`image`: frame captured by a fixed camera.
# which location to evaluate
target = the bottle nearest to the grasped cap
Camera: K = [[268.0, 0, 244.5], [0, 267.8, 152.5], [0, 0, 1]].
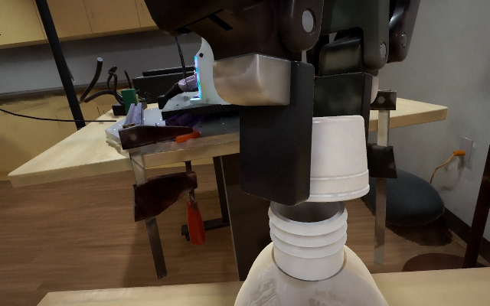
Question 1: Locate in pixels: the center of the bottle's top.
(306, 203)

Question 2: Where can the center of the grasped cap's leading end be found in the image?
(316, 188)

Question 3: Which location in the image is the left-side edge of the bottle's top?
(269, 203)

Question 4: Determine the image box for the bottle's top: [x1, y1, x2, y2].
[270, 186, 344, 225]

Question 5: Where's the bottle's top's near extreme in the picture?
(306, 225)

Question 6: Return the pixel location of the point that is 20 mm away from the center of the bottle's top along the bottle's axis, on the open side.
(304, 149)

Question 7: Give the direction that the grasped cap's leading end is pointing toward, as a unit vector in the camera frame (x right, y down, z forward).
[0.05, 0.99, 0.11]

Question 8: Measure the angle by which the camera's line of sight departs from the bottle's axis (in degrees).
59°

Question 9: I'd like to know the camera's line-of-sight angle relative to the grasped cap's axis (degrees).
76°

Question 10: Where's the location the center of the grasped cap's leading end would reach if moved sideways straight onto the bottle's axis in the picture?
(305, 188)

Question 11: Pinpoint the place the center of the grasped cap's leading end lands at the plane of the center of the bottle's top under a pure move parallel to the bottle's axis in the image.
(316, 204)

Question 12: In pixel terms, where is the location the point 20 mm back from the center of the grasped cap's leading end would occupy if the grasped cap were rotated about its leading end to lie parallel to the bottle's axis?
(315, 130)

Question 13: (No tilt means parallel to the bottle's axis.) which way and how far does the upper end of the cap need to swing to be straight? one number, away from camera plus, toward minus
-14°

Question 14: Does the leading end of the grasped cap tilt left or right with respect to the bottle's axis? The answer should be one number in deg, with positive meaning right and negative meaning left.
0

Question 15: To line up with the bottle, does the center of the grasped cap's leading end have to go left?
Yes

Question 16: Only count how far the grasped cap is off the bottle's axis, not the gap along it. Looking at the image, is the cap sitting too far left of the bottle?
No
